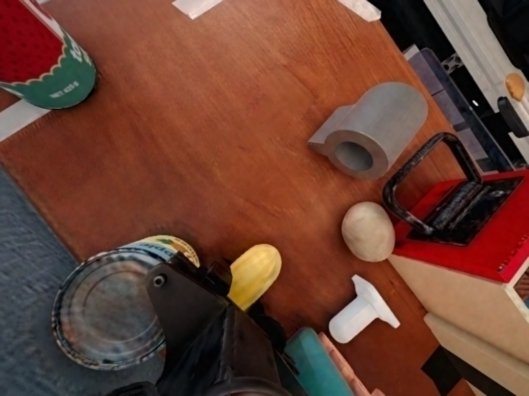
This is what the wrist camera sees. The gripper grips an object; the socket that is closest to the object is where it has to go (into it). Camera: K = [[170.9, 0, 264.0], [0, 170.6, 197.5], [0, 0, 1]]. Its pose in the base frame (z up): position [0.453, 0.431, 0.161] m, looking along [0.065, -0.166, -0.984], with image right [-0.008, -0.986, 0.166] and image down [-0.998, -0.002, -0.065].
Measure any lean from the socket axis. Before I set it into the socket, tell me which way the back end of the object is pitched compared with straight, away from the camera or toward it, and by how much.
Away from the camera by 21°

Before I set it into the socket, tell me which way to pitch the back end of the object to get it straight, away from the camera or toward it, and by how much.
Toward the camera by 21°

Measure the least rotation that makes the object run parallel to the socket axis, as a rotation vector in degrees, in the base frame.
[15, 16, 0]

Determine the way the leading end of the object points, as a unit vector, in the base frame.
[0.69, -0.62, 0.37]

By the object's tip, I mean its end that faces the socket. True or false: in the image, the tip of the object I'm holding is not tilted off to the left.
True

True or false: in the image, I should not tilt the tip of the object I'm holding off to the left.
False

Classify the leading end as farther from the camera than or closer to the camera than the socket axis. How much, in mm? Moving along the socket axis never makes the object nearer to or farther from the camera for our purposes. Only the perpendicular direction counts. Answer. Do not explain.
Closer, 2.9 mm

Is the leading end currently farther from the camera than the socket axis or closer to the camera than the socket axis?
Closer

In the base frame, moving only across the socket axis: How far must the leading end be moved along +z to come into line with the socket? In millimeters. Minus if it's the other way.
-2.8
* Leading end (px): [276, 250]
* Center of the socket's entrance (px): [352, 157]
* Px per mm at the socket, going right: 1.3
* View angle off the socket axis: 54°
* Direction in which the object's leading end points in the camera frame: [0.67, -0.71, -0.22]
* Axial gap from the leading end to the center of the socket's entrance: 96.9 mm
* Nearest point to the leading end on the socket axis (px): [276, 250]
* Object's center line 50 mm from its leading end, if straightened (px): [227, 309]
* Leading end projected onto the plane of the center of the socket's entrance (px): [354, 155]
